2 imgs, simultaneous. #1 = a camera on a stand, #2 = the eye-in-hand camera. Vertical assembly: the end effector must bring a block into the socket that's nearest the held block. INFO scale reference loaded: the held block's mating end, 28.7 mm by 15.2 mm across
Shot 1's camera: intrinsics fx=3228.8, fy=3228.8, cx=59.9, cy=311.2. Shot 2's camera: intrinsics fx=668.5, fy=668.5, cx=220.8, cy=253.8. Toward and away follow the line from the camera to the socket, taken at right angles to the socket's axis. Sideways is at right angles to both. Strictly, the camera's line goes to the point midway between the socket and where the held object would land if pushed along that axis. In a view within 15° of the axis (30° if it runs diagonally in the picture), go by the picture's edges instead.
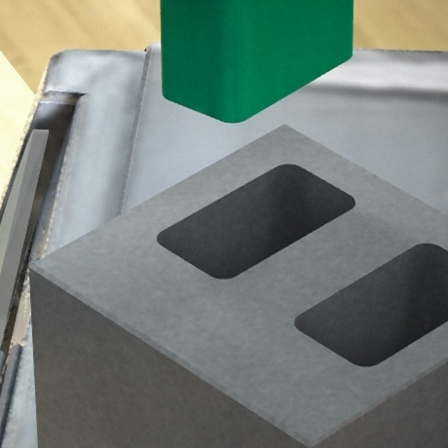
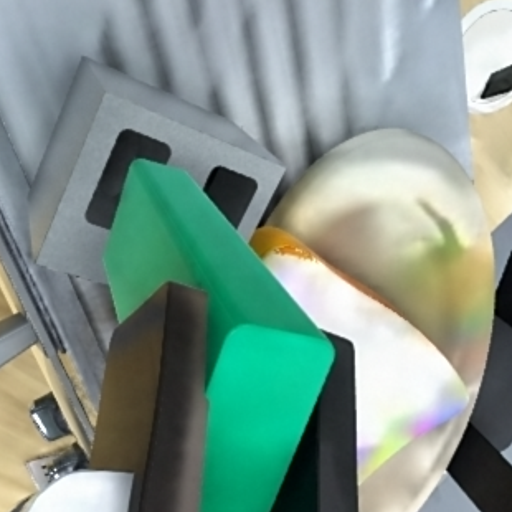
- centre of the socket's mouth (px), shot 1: (256, 220)
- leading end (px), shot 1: (258, 75)
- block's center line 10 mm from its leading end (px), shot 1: (258, 14)
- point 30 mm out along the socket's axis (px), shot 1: (257, 52)
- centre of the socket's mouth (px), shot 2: (128, 184)
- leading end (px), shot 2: (145, 218)
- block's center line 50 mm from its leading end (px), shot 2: (187, 302)
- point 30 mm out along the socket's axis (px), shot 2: (148, 224)
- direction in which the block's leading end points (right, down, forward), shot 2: [-0.25, -0.35, 0.90]
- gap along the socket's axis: 26.1 mm
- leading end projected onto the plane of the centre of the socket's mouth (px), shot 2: (128, 183)
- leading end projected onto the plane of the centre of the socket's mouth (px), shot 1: (257, 220)

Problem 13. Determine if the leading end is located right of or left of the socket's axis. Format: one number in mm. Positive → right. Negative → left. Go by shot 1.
0.2

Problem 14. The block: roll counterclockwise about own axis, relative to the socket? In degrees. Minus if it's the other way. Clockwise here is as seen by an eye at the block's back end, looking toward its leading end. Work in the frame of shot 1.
6

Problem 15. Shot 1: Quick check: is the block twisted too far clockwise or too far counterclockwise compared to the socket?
counterclockwise

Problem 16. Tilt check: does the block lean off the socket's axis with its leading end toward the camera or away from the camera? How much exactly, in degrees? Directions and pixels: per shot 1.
toward, 5 deg

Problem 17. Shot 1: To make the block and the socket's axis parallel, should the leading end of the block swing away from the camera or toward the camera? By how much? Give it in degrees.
away, 5 deg

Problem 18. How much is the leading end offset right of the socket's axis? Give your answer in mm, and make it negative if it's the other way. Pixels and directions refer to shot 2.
0.2
